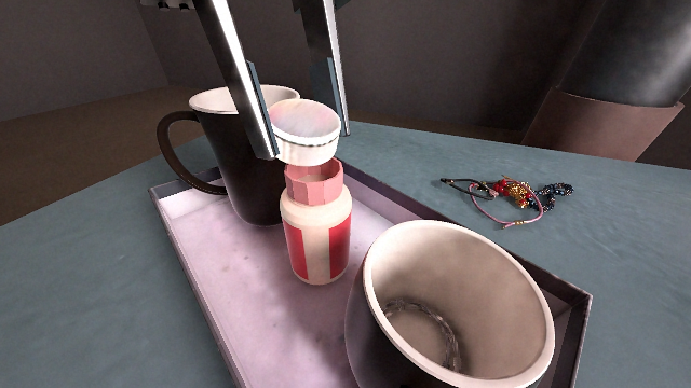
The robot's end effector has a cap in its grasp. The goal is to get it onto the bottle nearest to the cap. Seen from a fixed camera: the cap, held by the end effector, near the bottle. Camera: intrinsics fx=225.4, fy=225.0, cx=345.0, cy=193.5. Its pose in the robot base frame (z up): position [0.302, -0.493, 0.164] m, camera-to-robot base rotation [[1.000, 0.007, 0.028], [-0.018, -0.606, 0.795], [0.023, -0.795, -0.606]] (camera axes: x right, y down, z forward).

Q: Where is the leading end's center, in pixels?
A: (302, 144)
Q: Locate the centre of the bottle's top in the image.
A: (313, 167)
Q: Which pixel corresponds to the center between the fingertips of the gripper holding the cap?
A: (305, 144)
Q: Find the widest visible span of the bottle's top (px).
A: 59
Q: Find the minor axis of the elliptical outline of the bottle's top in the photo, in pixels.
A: 30
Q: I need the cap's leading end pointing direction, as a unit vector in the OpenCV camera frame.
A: [-0.19, 0.64, 0.74]
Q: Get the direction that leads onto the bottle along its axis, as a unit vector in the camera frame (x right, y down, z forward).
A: [-0.02, 0.80, 0.61]
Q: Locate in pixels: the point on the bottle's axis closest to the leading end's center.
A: (312, 152)
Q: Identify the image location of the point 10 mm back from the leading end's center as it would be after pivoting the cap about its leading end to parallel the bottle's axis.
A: (301, 128)
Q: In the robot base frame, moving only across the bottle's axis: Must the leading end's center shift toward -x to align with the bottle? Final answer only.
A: no
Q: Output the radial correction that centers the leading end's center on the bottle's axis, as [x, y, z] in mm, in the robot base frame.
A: [7.0, -10.4, 0.0]
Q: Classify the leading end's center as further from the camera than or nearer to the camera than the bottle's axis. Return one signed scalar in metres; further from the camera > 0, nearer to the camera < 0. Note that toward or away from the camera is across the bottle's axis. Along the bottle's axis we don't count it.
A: 0.0113
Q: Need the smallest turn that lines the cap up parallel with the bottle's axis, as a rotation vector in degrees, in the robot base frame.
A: [-12, -10, 0]
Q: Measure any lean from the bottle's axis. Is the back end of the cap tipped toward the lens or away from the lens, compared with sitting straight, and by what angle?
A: Toward the lens, 13°
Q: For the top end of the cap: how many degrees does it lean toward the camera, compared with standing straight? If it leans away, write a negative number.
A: +13°
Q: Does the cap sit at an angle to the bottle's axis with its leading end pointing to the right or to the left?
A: left
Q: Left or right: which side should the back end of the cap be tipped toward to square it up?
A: Left
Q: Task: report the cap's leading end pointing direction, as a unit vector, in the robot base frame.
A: [-0.17, 0.20, -0.96]
